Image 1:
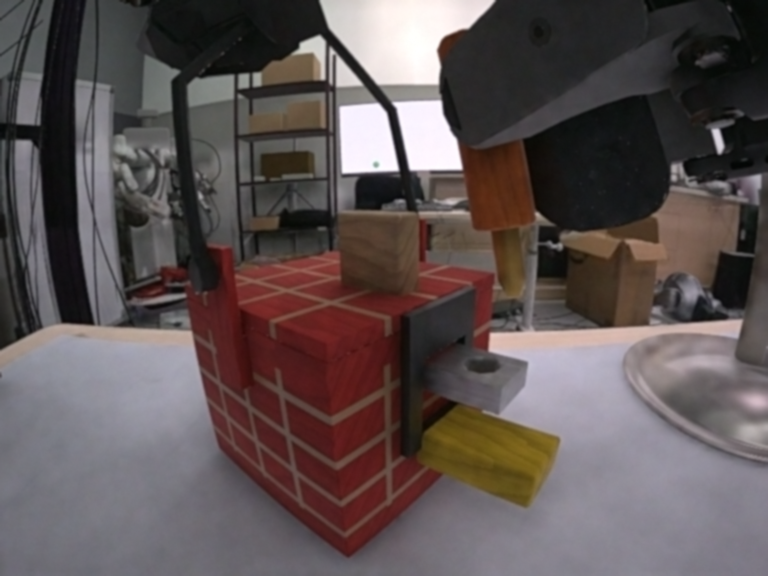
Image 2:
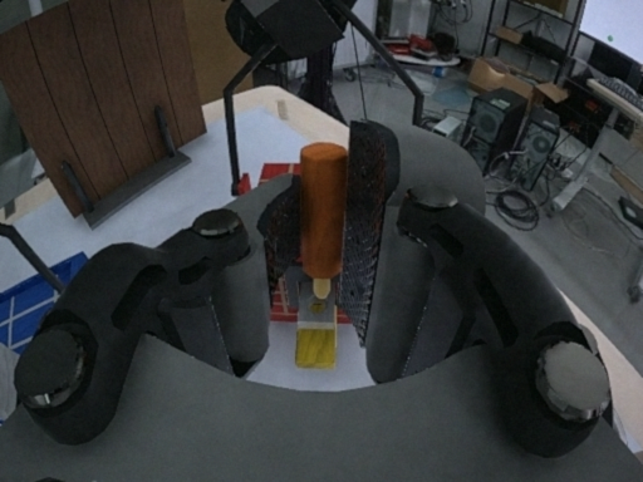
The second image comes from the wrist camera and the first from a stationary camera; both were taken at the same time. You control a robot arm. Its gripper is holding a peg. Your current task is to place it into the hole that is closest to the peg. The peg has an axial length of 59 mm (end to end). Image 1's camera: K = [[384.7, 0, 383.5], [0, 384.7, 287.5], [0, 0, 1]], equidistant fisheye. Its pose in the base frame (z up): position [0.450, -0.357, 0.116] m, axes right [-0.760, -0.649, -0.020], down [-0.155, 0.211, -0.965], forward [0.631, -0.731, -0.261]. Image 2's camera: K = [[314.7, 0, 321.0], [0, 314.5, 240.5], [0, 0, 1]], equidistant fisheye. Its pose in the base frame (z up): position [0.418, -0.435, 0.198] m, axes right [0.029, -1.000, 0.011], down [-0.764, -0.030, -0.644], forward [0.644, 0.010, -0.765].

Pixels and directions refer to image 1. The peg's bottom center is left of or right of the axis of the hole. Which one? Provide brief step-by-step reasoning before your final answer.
Bottom at (514, 296), hole at (481, 364)
Gap along the axis ≈ 17.3 mm
Pushed straight in, it lands at (507, 367)
Its miss has a component of 25.8 px right
Scale that way ≈ 4.2 px/mm
Offset = 25.8 / 4.2 = 6.1 mm
Answer: Right
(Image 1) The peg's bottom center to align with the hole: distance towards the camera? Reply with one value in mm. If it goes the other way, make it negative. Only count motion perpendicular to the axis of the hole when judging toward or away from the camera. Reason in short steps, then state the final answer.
Image 1: bottom at (514, 296), hole at (481, 364)
Image 2: bottom at (321, 296), hole at (317, 304)
Let g be the gap along the axis, d the offset away from image 1's camera, and s the offset to the right in image 1
s ≈ 6.1 mm
In image 1 it looks 15.2 mm out along the axis: 0.9 g + 0.44 d - 0.02 s = 15.2
In image 2 it looks 1.8 mm across the axis (right is positive): 0.94 d + 0.35 s = 1.8
Solving: g = 17.2 mm, d = -0.4 mm
Answer: -0.4
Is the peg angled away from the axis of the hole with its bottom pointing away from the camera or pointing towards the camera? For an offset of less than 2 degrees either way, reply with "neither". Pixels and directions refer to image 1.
Towards
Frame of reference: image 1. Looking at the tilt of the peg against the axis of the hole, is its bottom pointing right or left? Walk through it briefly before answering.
Bottom at (514, 296)
30 mm back along its center line: (493, 159)
If it were straight, that would be at (518, 156)
The difference has a component of 25.7 px left
At about 4.69 px/mm, that's 25.7 / 4.69 = 5.5 mm
Its top leans asin(5.5 / 30) = 11° that way, so its bottom points right
Answer: Right
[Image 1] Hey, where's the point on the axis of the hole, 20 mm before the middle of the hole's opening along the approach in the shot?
(487, 282)
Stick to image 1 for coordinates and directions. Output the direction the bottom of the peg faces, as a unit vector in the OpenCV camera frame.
[0.17, 0.98, 0.14]
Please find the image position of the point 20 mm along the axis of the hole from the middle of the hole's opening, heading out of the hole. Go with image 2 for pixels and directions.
(316, 279)
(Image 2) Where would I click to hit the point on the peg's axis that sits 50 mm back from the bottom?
(323, 178)
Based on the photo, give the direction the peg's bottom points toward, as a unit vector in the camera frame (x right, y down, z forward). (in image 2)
[-0.01, 0.78, 0.62]
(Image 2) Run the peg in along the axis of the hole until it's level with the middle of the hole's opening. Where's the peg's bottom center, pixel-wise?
(321, 316)
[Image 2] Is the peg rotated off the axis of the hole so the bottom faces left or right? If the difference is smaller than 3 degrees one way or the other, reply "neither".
neither
